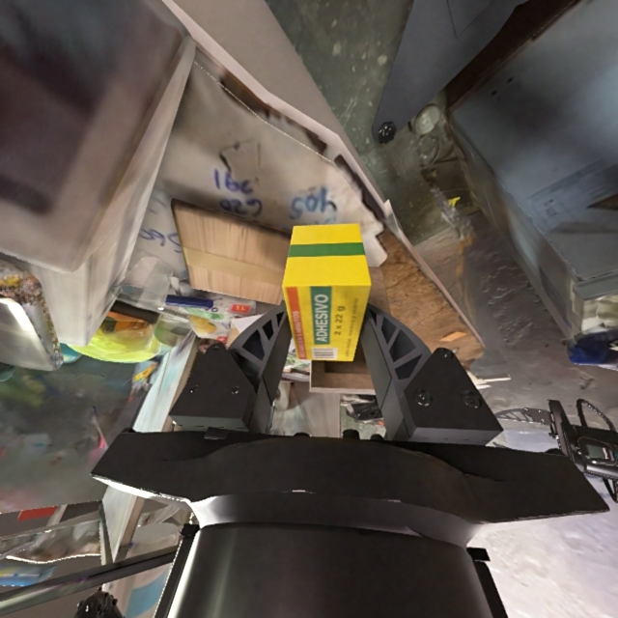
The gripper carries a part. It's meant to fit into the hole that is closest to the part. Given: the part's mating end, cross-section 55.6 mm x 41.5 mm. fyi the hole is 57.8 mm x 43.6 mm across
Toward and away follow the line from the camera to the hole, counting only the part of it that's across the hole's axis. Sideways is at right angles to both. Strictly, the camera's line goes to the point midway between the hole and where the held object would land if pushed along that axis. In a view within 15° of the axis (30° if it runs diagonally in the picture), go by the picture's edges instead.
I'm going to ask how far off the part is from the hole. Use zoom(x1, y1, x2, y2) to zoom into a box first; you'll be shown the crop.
zoom(230, 260, 420, 450)
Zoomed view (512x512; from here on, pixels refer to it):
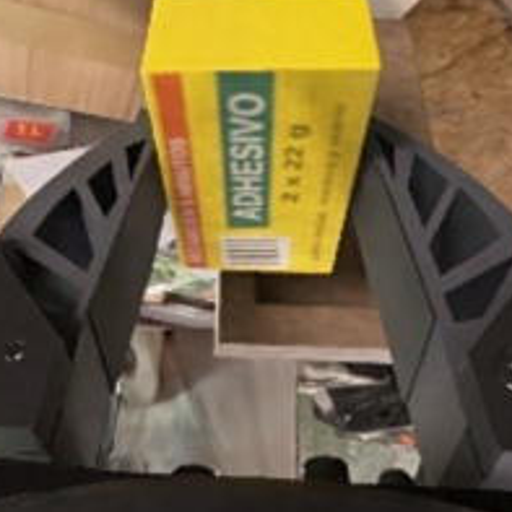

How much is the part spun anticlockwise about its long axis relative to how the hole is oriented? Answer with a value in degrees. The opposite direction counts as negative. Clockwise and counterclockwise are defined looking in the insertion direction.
-1

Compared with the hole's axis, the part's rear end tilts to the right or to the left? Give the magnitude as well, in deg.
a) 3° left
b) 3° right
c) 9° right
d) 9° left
d

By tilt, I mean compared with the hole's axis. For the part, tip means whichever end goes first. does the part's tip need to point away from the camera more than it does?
yes

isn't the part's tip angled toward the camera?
yes
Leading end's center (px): [256, 189]
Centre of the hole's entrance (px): [318, 218]
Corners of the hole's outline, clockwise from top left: [252, 141], [372, 146], [395, 309], [254, 304]
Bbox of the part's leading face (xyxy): [182, 120, 331, 273]
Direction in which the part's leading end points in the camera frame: [0.07, 0.64, 0.76]
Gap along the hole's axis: 17 mm
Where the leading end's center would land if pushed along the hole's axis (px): [251, 210]
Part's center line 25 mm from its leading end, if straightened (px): [266, 149]
